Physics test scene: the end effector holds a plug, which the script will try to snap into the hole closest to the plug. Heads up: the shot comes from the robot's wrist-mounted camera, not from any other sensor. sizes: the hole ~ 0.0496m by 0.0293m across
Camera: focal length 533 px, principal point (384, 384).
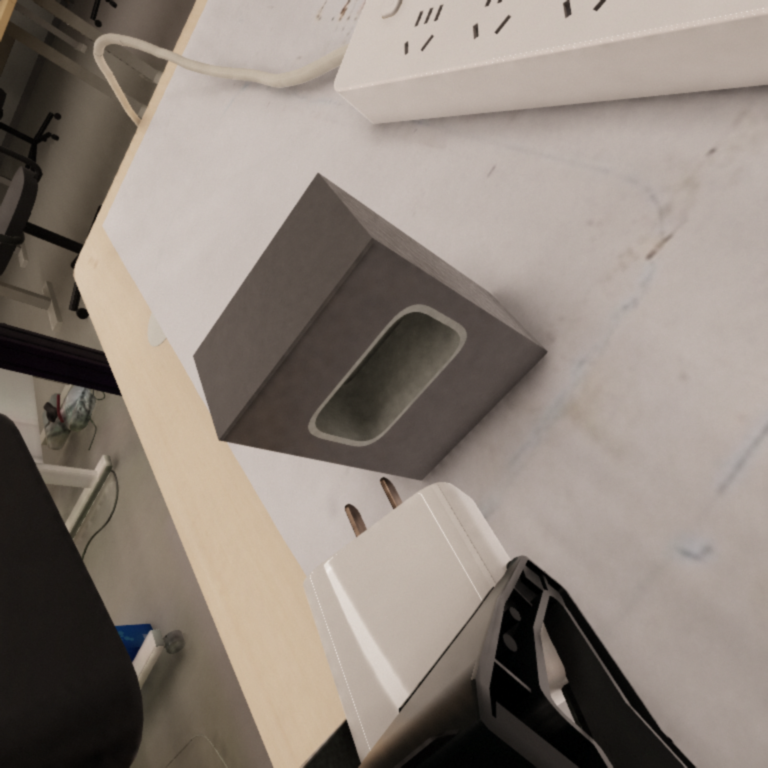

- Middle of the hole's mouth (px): (388, 382)
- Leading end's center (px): (366, 492)
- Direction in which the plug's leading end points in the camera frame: [-0.39, -0.65, 0.65]
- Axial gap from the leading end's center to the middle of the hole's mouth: 26 mm
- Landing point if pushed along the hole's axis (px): (334, 428)
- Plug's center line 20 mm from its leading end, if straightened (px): (397, 551)
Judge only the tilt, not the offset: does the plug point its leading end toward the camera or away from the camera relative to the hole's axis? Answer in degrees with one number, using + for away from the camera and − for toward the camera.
+1.0
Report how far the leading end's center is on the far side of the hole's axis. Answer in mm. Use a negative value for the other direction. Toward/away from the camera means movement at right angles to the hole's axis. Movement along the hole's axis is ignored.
+7
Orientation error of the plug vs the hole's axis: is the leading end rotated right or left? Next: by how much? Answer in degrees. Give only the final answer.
1.1° right
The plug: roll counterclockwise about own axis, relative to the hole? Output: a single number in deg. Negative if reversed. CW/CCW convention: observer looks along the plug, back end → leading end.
-14.5
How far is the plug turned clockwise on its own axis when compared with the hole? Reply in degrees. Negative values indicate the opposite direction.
+14.5
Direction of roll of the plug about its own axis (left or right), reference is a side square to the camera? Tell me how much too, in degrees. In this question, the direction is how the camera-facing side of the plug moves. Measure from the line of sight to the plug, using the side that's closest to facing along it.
20.5° left
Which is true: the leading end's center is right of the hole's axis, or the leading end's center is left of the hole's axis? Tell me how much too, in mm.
22 mm left
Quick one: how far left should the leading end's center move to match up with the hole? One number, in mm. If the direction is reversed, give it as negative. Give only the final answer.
-22
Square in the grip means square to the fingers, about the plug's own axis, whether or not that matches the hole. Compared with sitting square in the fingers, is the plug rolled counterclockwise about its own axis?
No
